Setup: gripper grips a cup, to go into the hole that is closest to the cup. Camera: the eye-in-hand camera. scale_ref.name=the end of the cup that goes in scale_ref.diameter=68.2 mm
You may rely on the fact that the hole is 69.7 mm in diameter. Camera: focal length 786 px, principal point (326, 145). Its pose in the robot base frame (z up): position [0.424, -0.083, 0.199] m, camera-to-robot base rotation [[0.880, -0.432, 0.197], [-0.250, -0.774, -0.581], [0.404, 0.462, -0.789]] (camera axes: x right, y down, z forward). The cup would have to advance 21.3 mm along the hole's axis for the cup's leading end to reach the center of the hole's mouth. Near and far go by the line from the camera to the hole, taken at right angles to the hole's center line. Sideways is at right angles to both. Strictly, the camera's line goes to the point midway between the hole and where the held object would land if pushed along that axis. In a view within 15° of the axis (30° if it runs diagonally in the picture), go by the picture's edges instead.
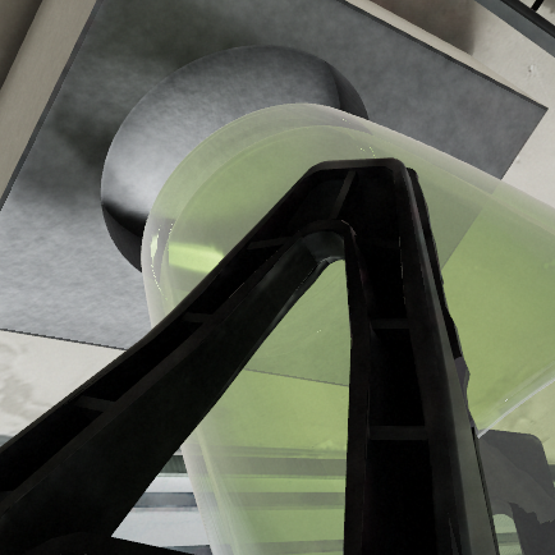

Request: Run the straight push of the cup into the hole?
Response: Not yet. Tilt the cup's back end 5 deg left, pivoting on its leading end. Shift the cup 0.0008 m right. Then guide it straight in.

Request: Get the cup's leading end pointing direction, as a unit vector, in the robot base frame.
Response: [-0.08, 0.01, -1.00]

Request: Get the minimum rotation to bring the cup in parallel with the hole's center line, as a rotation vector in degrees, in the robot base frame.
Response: [-1, -5, 0]

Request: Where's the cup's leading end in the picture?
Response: (272, 225)

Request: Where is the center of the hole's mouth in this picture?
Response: (245, 178)

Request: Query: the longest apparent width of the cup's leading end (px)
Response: 274

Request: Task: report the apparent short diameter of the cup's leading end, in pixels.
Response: 204

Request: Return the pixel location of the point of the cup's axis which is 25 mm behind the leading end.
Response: (325, 288)

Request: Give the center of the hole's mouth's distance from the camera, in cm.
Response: 19.5 cm

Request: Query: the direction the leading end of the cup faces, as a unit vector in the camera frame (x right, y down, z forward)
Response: [-0.48, -0.43, 0.77]

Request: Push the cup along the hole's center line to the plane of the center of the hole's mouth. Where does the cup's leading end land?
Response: (242, 178)

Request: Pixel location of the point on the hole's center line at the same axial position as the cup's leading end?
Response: (276, 224)
